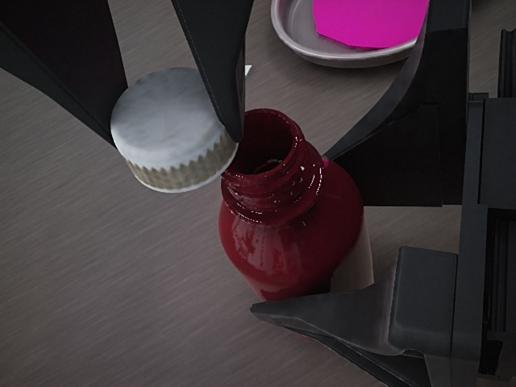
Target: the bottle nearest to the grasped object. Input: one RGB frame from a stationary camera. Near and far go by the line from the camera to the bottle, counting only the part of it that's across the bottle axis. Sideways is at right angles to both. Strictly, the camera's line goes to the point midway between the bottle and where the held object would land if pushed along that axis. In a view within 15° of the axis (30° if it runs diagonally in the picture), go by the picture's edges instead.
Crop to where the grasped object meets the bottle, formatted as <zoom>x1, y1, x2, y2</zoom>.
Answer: <zoom>80, 10, 380, 310</zoom>
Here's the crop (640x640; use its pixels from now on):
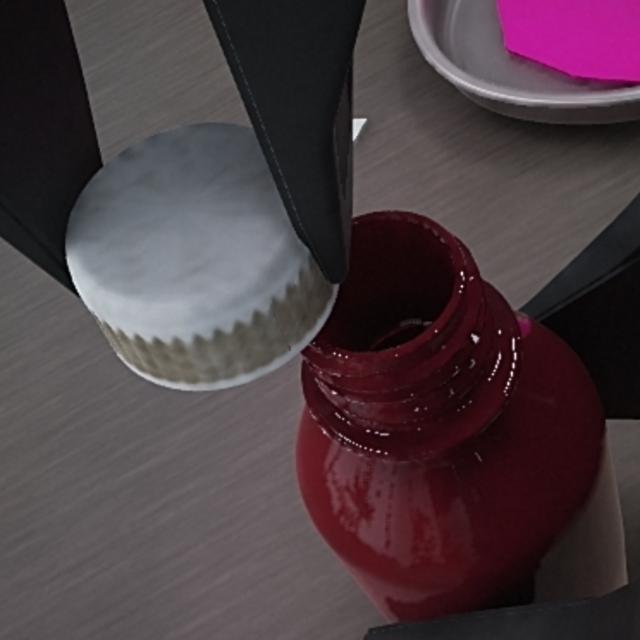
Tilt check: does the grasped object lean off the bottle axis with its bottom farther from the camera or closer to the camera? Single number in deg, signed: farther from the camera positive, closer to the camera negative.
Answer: -1
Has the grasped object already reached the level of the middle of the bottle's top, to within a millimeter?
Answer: no
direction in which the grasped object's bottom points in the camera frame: [0.17, 0.53, 0.83]
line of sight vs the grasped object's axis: 42°
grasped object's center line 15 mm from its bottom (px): [183, 209]
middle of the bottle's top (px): [375, 281]
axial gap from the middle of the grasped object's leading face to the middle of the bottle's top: 11.5 mm
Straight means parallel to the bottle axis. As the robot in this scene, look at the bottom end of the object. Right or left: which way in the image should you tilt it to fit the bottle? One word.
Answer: right
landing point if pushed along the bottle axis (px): [253, 336]
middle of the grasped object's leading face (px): [222, 289]
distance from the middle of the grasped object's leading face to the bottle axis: 17.9 mm
